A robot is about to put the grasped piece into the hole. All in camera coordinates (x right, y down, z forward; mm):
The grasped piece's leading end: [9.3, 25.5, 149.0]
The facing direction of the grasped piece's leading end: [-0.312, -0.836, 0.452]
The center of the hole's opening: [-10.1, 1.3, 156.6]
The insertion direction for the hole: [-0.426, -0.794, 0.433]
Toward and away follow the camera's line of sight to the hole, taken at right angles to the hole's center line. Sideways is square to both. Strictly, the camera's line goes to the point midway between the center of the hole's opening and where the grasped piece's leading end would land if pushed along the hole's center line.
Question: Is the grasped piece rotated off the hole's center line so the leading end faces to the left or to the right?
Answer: right

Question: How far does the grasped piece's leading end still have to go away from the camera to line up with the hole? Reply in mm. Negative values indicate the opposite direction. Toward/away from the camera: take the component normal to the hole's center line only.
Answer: -6.1

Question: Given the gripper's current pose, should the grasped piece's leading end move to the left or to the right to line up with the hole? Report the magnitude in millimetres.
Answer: left, 6.0 mm
